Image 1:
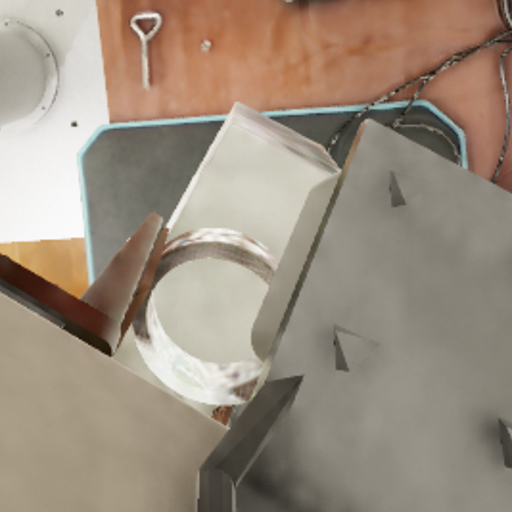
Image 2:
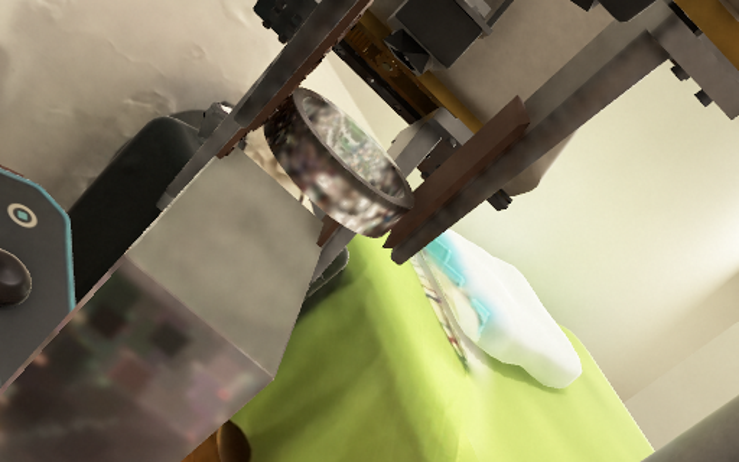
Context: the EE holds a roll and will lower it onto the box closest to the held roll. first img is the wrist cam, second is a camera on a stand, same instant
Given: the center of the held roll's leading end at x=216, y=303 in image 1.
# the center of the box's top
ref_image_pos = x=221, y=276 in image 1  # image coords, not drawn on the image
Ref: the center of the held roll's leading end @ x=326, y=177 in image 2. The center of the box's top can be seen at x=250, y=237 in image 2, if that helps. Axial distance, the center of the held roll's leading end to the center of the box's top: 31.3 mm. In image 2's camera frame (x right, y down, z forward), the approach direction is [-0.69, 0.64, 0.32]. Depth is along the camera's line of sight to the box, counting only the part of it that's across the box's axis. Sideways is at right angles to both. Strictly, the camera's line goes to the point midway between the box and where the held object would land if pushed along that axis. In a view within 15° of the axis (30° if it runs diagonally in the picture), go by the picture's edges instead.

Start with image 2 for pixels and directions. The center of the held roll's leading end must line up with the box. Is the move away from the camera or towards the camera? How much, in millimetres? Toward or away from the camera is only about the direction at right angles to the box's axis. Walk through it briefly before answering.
Image 2: leading end at x=326, y=177, box at x=250, y=237
Image 1: leading end at x=216, y=303, box at x=221, y=276
Let g be the gap along the axis, d the offset away from image 2's camera, and s the offset downward in image 2
s ≈ 3.0 mm
In image 2 it looks 25.8 mm out along the axis: 0.9 g + 0.43 d = 25.8
In image 1 it looks 7.3 mm out along the axis: 0.42 g + 0.81 d - 0.41 s = 7.3
Solving: g = 31.4 mm, d = -5.8 mm
So: 5.8 mm away
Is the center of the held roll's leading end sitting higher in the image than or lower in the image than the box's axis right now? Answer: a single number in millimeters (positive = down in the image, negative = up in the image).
+3.0
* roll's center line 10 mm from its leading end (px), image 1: x=214, y=322
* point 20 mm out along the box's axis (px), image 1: x=217, y=305
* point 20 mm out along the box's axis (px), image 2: x=296, y=191
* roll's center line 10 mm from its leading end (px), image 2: x=351, y=151
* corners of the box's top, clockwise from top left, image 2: x=231, y=137, x=330, y=228, x=278, y=381, x=123, y=251
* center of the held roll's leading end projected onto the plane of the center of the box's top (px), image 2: x=252, y=250
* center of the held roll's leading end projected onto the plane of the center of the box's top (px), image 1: x=224, y=259
